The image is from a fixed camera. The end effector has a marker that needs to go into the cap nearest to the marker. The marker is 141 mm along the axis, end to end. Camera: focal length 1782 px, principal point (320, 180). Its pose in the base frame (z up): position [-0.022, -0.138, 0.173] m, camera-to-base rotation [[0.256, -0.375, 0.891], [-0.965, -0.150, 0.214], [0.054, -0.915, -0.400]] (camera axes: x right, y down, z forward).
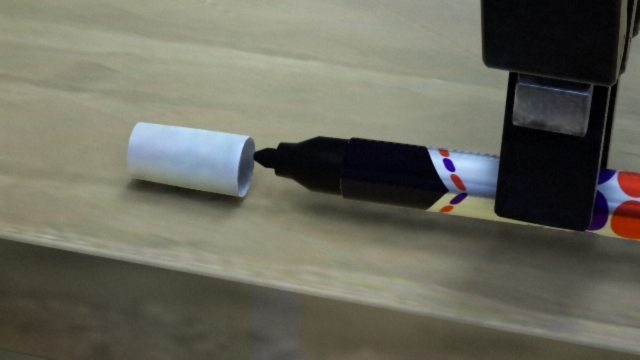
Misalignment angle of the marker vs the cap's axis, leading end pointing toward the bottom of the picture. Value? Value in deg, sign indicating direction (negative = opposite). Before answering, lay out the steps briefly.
Leading end at (253, 155)
50 mm back along its center line: (461, 183)
If it were straight, that would be at (461, 187)
The difference has a component of 3.8 px toward the top of the picture
At about 4.37 px/mm, that's 3.8 / 4.37 = 0.9 mm
Its back end leans asin(0.9 / 50) = 1° that way, so its leading end points toward the bottom of the picture
Answer: 1

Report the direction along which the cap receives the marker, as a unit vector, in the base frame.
[0.00, 1.00, 0.00]

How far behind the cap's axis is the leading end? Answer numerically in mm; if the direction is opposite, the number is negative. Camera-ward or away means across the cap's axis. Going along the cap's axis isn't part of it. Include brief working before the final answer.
Leading end at (253, 155), cap at (246, 166)
Gap along the axis ≈ 0.9 mm
Pushed straight in, it lands at (249, 155)
Its miss has a component of 1.3 px away from the viewer
Scale that way ≈ 1.09 px/mm
Offset = 1.3 / 1.09 = 1.2 mm
Answer: 1.2

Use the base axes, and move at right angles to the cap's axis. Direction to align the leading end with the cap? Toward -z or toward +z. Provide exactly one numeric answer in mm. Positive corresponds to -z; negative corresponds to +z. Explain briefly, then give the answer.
Move toward the bottom of the picture ≈ 2.8 mm, along [-0.40, 0.00, -0.91]
Move away from the viewer ≈ -1.2 mm, along [0.91, 0.00, -0.40]
z: 2.8 × -0.91 + -1.2 × -0.4 = -2.1 mm
Answer: 2.1

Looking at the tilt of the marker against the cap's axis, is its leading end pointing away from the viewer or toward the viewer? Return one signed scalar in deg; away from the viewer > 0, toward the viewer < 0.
1

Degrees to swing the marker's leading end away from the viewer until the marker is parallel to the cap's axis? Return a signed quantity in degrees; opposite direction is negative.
-1

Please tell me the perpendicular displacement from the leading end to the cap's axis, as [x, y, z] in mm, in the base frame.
[-2.2, 0.0, -2.1]

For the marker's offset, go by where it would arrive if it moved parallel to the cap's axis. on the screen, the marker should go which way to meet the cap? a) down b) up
a

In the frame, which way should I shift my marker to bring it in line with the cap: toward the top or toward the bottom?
bottom
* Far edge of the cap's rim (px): (253, 167)
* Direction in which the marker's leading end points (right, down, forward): [-0.96, -0.13, 0.23]
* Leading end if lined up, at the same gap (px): (250, 167)
